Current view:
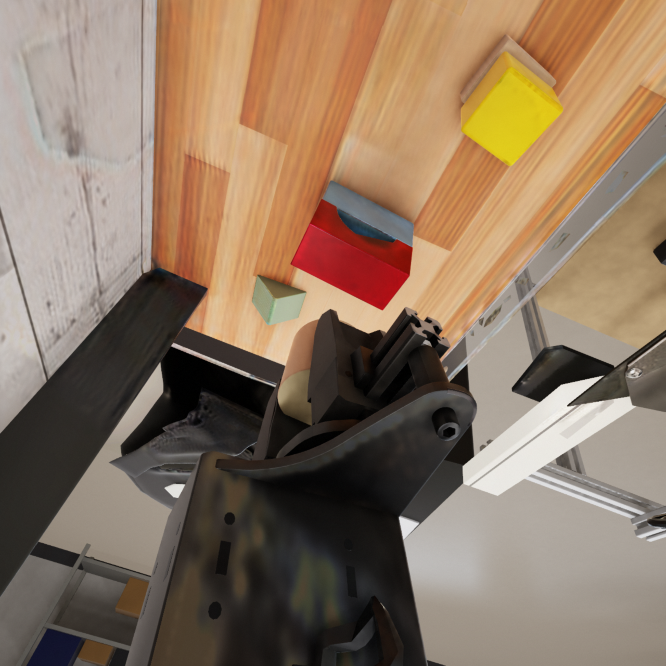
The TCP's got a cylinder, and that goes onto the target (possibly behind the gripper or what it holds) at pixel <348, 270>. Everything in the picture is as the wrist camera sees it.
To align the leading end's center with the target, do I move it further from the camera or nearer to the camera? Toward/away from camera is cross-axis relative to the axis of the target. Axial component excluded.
Further
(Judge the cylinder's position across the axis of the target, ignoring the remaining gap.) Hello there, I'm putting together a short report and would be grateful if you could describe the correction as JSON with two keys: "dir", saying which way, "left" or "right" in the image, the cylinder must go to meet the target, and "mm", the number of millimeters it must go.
{"dir": "left", "mm": 1}
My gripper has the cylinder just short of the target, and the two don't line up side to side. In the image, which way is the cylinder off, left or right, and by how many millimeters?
Right, 1 mm
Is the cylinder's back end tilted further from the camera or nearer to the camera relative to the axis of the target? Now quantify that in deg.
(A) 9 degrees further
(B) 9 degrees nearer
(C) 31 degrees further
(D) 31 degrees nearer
B
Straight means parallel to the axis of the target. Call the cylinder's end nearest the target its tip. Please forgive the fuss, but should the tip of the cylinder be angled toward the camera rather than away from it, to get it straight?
Yes
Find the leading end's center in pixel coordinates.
(330, 349)
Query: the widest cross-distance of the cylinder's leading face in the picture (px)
75
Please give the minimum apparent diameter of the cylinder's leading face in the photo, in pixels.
59
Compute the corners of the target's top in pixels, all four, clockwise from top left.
(309, 224), (410, 275), (382, 311), (289, 266)
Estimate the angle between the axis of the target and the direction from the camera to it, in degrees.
36
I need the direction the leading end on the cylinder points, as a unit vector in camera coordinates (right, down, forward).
[0.10, -0.58, 0.81]
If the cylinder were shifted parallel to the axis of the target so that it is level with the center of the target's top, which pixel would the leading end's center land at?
(357, 246)
